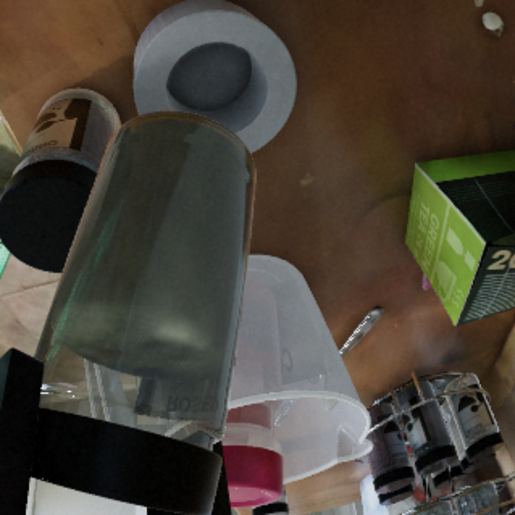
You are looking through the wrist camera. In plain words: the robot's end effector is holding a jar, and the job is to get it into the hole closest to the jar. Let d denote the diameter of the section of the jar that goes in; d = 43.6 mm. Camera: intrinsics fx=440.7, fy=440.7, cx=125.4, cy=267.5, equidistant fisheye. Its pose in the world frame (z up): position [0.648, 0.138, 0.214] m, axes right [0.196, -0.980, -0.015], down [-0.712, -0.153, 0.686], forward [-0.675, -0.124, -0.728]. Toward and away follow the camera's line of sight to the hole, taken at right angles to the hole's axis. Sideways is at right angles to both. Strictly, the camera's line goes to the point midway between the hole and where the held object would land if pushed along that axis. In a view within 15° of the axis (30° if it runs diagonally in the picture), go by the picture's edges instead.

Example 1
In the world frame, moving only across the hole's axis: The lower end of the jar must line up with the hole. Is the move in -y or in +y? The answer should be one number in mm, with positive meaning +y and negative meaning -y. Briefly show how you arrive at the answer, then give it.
Move right ≈ 20.0 mm, along [0.54, -0.84, 0.00]
Move away from the camera ≈ 9.5 mm, along [-0.84, -0.54, 0.00]
y: 20.0 × -0.84 + 9.5 × -0.54 = -21.9 mm
Answer: -21.9
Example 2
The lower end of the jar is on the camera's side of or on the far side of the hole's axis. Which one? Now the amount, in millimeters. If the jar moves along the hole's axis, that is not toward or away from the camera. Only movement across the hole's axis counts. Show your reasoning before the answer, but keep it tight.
Leading end at (181,165), hole at (217,91)
Gap along the axis ≈ 68.3 mm
Pushed straight in, it lands at (166,85)
Its miss has a component of 20.5 px towards the camera
Scale that way ≈ 2.17 px/mm
Offset = 20.5 / 2.17 = 9.4 mm
Answer: camera's side, 9.4 mm
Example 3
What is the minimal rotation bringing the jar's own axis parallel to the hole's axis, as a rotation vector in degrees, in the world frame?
[9, 19, 0]
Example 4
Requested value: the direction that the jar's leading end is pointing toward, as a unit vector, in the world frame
[0.33, -0.16, -0.93]
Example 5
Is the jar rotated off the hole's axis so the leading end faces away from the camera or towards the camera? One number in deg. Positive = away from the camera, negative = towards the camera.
-12
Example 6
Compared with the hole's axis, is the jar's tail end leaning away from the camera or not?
yes
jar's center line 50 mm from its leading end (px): (144,323)
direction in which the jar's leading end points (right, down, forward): [0.23, -0.85, 0.48]
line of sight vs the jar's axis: 47°
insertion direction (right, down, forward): [0.01, -0.69, 0.73]
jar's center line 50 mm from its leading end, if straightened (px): (201,290)
